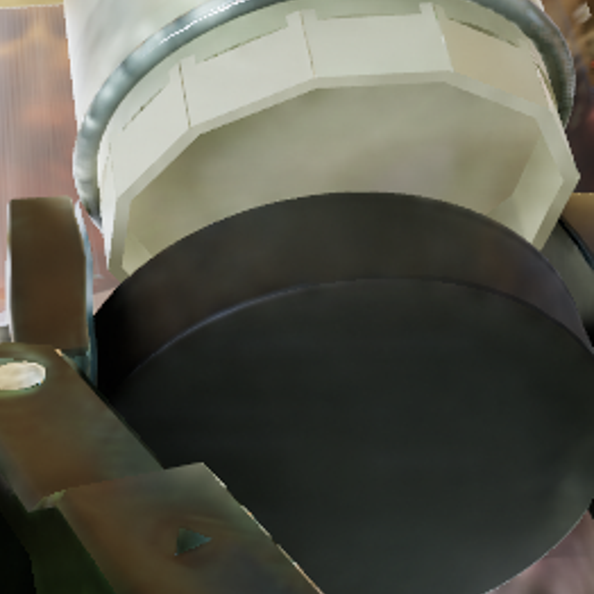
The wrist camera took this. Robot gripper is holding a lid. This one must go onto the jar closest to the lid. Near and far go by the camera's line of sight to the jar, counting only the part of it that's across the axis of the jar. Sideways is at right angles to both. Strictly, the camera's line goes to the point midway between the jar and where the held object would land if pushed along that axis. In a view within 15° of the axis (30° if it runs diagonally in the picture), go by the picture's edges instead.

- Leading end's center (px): [315, 391]
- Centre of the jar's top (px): [334, 225]
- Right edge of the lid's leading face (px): [581, 335]
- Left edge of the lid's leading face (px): [70, 443]
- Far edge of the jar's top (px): [355, 340]
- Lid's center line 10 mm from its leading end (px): [333, 465]
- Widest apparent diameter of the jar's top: 475 px
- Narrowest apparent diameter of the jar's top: 261 px
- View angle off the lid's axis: 46°
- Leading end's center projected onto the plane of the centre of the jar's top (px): [297, 300]
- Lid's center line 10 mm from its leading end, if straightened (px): [332, 481]
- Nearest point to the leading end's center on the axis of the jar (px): [355, 320]
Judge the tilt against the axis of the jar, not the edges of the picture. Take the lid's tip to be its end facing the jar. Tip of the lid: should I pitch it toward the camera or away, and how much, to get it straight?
Toward, 15°
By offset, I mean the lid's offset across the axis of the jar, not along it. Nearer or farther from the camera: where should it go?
nearer
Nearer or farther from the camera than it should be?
farther
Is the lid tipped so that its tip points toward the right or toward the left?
Its tip points toward the left.
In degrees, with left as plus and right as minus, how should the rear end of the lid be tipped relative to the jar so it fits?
+2°
